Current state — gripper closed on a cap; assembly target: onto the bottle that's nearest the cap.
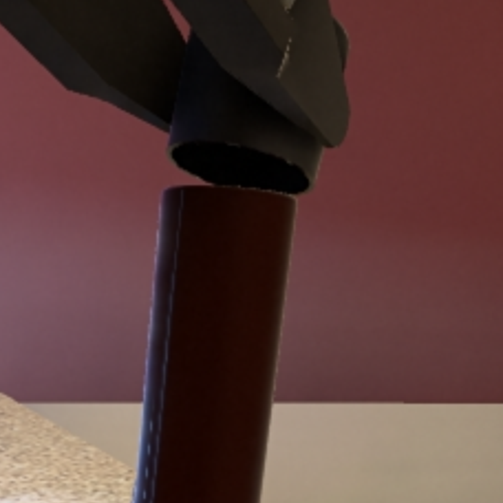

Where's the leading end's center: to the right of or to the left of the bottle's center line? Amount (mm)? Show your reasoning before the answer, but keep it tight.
Leading end at (240, 170), bottle at (229, 193)
Gap along the axis ≈ 4.2 mm
Pushed straight on, it lands at (237, 194)
Its miss has a component of 8.0 px to the right
Scale that way ≈ 4.88 px/mm
Offset = 8.0 / 4.88 = 1.6 mm
Answer: right, 1.6 mm
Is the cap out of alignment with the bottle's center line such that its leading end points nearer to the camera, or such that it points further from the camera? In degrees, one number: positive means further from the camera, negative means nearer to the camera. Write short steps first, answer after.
Leading end at (240, 170)
10 mm back along its center line: (253, 113)
If it were straight, that would be at (246, 110)
The difference has a component of 1.4 px further from the camera
At about 1.04 px/mm, that's 1.4 / 1.04 = 1.3 mm
Its rear end leans asin(1.3 / 10) = 7° that way, so its leading end points nearer to the camera
Answer: -7
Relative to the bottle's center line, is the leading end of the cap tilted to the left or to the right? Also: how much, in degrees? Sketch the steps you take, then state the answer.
Leading end at (240, 170)
10 mm back along its center line: (253, 113)
If it were straight, that would be at (246, 110)
The difference has a component of 6.8 px to the right
At about 5.06 px/mm, that's 6.8 / 5.06 = 1.3 mm
Its rear end leans asin(1.3 / 10) = 7° that way, so its leading end points to the left
Answer: left, 7°
